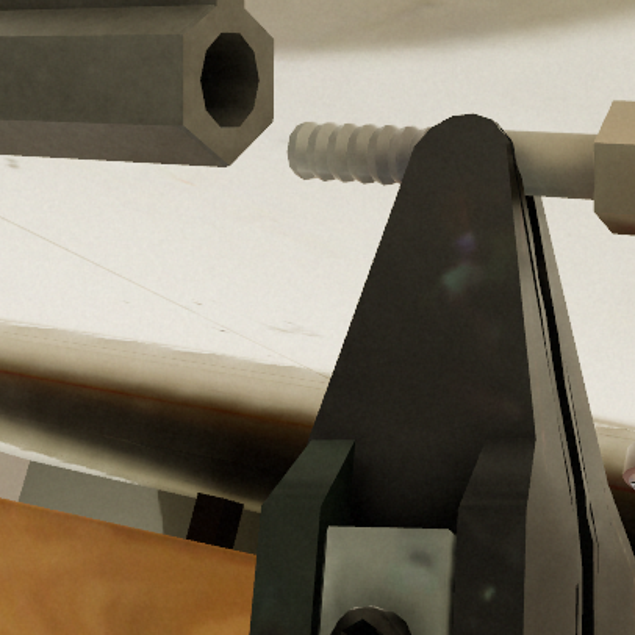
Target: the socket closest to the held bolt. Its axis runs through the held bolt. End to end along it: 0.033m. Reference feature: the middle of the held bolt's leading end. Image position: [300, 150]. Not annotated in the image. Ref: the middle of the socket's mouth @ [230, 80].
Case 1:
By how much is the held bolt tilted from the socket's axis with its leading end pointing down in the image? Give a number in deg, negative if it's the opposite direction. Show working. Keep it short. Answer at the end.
Leading end at [300, 150]
30 mm back along its center line: [619, 168]
If it were straight, that would be at [611, 164]
The difference has a component of 4.3 px down in the image
At about 12.45 px/mm, that's 4.3 / 12.45 = 0.3 mm
Its rear end leans asin(0.3 / 30) = 1° that way, so its leading end points up in the image
So: -1
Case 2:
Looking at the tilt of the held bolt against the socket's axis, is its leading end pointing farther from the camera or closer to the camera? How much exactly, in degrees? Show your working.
If it were straight, the held bolt would be seen about 56° from end-on
It's seen about 60° from end-on
Its rear end leans 60 - 56 = 4° farther from the camera, so its leading end points closer to the camera
So: Closer, 4°
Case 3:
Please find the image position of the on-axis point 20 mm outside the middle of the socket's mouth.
[414, 82]
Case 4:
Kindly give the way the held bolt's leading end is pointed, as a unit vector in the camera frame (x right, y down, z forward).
[-0.86, -0.06, 0.51]
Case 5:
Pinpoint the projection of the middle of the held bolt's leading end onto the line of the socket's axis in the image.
[302, 81]
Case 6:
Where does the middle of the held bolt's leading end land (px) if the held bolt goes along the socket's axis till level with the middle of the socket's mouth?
[228, 146]
